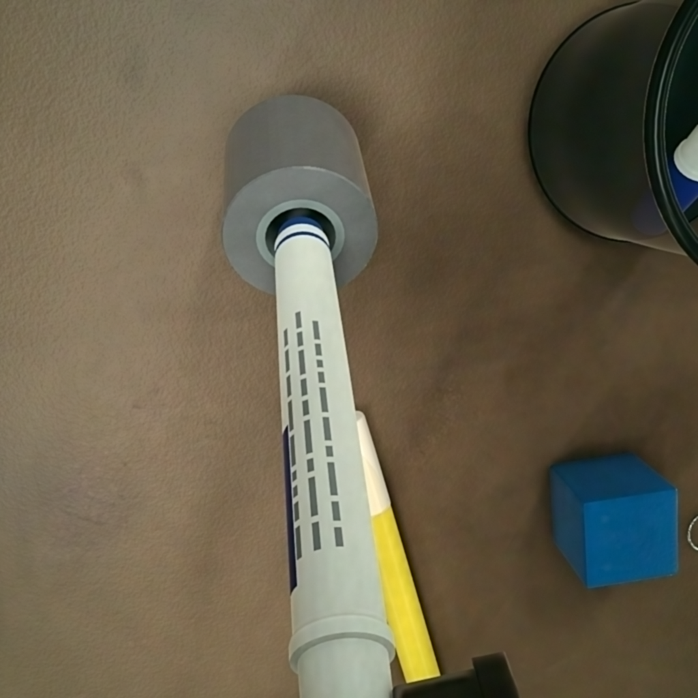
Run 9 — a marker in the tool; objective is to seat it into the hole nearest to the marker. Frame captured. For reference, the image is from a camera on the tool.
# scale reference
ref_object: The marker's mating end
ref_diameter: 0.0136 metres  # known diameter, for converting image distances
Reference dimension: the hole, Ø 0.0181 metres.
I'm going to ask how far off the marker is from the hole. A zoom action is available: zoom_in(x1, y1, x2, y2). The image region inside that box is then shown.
zoom_in(250, 160, 480, 390)
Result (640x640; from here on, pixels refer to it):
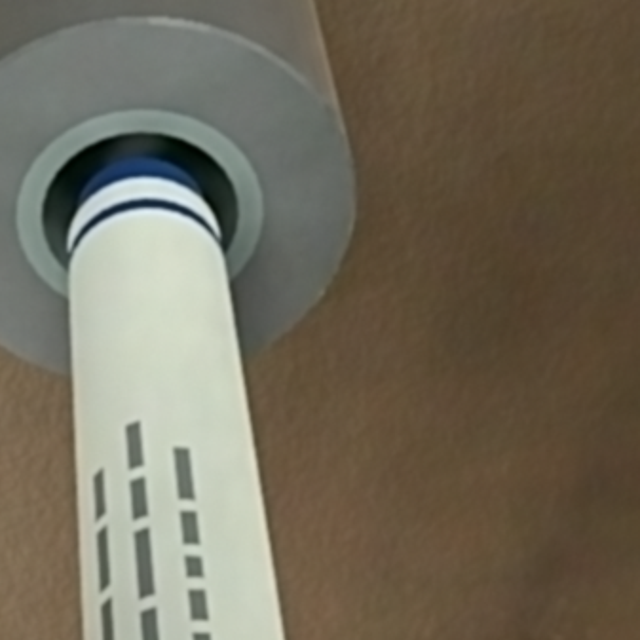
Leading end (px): [140, 210]
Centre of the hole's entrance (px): [140, 217]
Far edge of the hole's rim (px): [148, 296]
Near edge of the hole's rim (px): [131, 132]
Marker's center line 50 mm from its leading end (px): [179, 595]
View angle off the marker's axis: 33°
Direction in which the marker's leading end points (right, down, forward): [-0.10, -0.67, 0.74]
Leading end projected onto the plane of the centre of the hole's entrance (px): [139, 194]
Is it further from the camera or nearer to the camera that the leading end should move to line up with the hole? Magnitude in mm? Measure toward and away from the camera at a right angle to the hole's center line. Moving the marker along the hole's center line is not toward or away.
Further, 2.5 mm
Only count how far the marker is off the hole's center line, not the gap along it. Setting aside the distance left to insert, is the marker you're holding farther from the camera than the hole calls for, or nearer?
Nearer
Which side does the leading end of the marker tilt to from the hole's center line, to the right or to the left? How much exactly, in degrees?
0°
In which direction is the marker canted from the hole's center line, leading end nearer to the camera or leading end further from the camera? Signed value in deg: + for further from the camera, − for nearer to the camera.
1
